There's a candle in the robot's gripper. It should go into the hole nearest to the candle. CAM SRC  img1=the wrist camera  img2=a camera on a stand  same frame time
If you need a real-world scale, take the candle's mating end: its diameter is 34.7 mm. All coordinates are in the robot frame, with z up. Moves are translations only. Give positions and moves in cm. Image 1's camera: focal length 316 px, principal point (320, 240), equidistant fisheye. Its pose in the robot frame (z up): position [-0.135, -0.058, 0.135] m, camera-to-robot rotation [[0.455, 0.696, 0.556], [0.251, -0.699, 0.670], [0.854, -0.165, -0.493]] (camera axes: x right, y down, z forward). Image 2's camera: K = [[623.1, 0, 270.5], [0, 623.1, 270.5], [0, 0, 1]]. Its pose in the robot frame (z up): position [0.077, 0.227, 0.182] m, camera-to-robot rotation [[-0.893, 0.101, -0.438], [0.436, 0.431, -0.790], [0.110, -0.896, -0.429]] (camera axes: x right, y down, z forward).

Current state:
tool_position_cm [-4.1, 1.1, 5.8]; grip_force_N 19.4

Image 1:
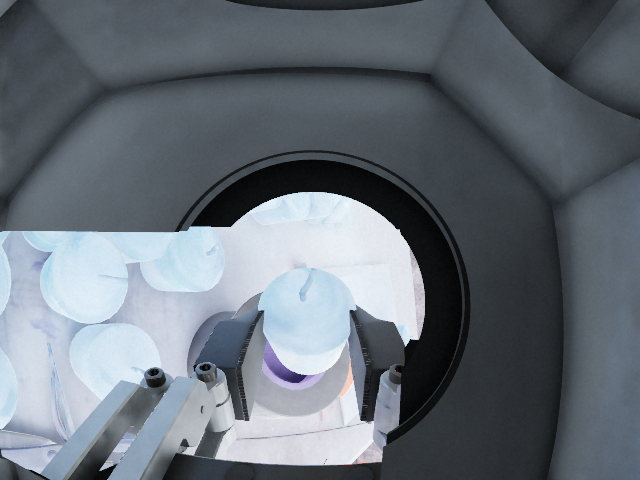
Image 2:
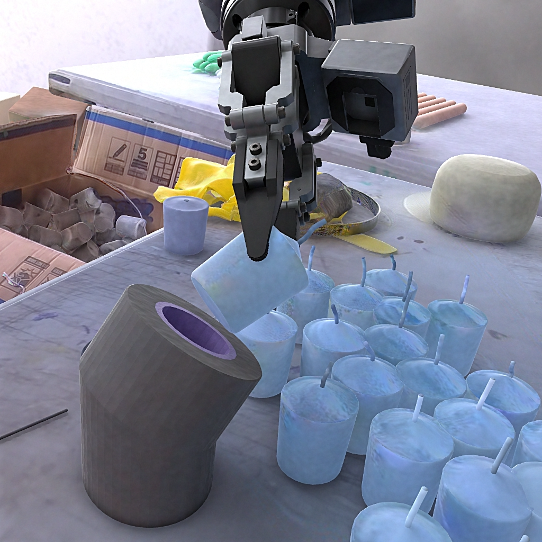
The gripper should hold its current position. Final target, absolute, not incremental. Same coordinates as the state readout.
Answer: [-4.1, 1.1, 5.8]
